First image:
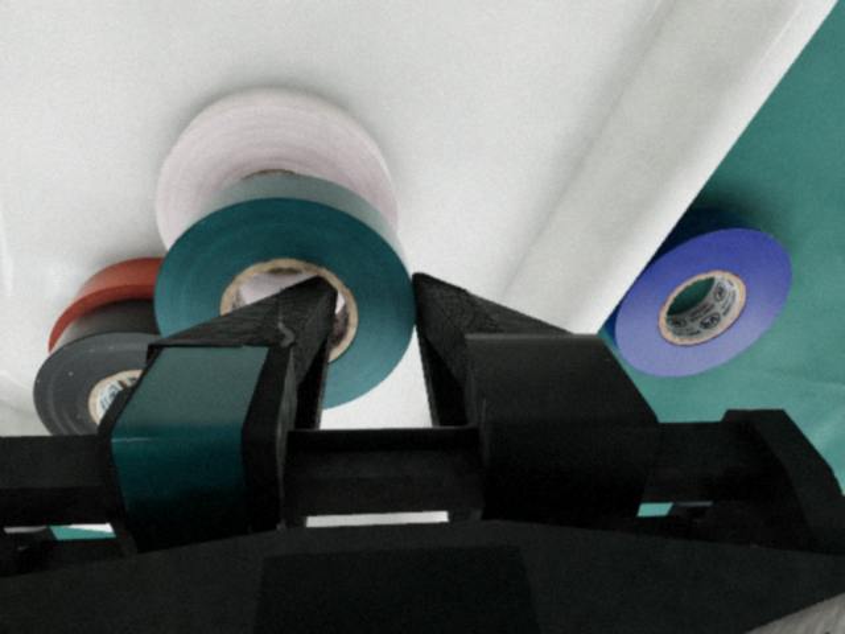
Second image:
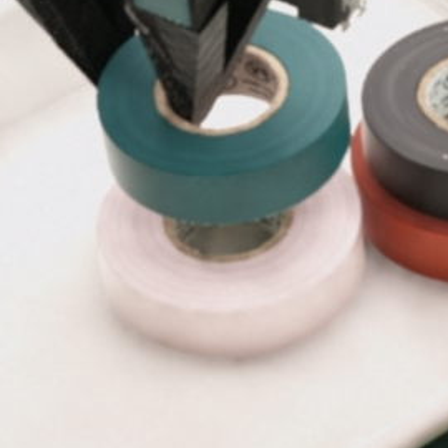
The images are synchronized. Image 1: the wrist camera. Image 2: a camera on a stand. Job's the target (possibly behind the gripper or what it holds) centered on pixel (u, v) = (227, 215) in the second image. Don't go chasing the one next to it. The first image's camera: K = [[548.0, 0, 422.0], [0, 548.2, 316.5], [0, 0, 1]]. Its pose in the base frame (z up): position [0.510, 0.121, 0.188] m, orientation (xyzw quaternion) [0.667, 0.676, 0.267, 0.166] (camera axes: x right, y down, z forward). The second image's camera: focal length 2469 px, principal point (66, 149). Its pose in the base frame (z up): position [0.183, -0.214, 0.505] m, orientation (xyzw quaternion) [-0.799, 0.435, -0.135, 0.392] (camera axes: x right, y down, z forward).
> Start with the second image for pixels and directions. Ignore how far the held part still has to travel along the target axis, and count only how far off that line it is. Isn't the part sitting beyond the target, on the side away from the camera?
Yes
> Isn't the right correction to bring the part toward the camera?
Yes
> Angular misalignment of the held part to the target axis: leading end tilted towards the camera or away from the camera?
away
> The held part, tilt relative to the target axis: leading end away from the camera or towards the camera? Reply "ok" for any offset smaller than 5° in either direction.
ok
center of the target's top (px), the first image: (281, 225)
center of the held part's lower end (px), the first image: (294, 285)
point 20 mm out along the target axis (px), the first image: (276, 256)
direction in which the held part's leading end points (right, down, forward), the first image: [-0.13, -0.55, 0.83]
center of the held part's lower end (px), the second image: (227, 136)
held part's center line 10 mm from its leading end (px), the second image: (223, 110)
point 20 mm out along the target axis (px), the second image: (221, 163)
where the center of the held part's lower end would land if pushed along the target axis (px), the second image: (233, 189)
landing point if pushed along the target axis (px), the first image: (298, 252)
